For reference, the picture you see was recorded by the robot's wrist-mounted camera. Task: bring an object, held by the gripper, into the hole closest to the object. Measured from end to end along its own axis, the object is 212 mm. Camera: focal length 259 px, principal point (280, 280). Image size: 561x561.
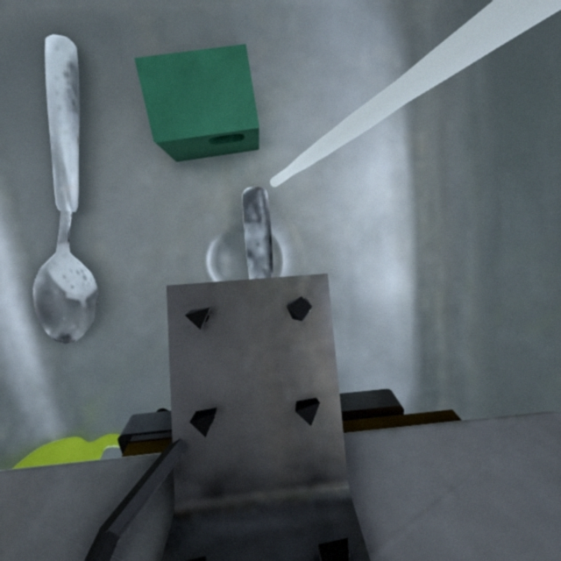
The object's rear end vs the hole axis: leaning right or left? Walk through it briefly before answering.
Leading end at (254, 188)
50 mm back along its center line: (260, 269)
If it were straight, that would be at (268, 267)
The difference has a component of 8.1 px left
At about 1.59 px/mm, that's 8.1 / 1.59 = 5.1 mm
Its rear end leans asin(5.1 / 50) = 6° that way, so its leading end points right
So: Left
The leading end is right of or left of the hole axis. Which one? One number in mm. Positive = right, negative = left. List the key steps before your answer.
Leading end at (254, 188), hole at (226, 139)
Gap along the axis ≈ 29.5 mm
Pushed straight in, it lands at (245, 136)
Its miss has a component of 18.9 px right
Scale that way ≈ 1.7 px/mm
Offset = 18.9 / 1.7 = 11.1 mm
So: 11.1
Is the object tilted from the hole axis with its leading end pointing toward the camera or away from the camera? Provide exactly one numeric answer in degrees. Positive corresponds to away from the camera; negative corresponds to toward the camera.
9
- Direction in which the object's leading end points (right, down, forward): [-0.07, -1.00, -0.01]
